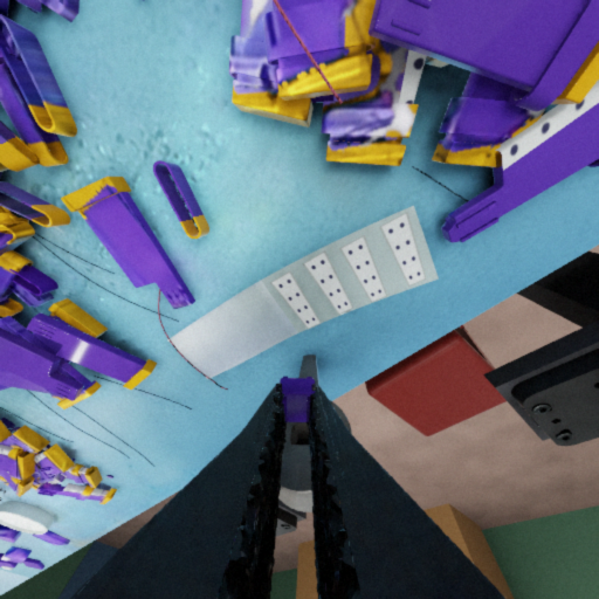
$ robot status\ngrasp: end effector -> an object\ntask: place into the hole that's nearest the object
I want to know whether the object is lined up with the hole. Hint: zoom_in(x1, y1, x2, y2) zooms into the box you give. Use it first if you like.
zoom_in(220, 330, 410, 520)
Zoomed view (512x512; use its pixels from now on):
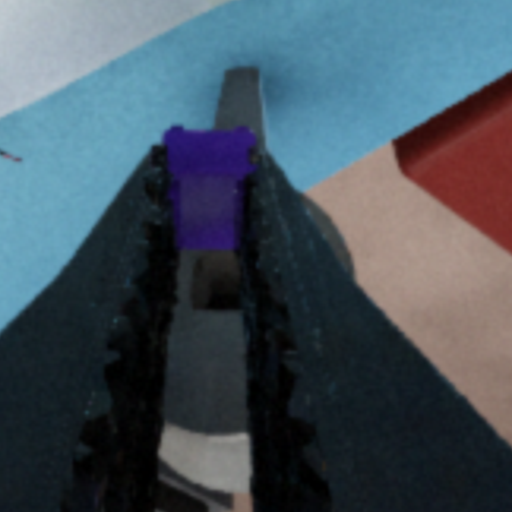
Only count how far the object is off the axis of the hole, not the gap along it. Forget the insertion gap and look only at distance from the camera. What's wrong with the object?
Too close to the camera.
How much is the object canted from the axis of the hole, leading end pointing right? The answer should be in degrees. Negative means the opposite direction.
-7
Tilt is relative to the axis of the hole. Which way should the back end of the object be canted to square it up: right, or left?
It should be canted left.
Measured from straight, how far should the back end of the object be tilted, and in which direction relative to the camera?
12°, away from the camera
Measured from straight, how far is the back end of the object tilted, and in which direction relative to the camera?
12°, toward the camera
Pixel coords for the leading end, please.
[208, 229]
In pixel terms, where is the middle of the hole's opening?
[227, 280]
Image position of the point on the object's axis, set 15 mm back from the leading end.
[208, 182]
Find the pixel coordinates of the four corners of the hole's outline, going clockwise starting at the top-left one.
[194, 254], [264, 252], [264, 310], [188, 310]
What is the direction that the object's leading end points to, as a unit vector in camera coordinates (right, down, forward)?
[0.00, 0.80, 0.59]
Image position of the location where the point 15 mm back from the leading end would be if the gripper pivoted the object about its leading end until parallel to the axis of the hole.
[192, 167]
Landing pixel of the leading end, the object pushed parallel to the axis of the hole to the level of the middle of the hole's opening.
[233, 318]
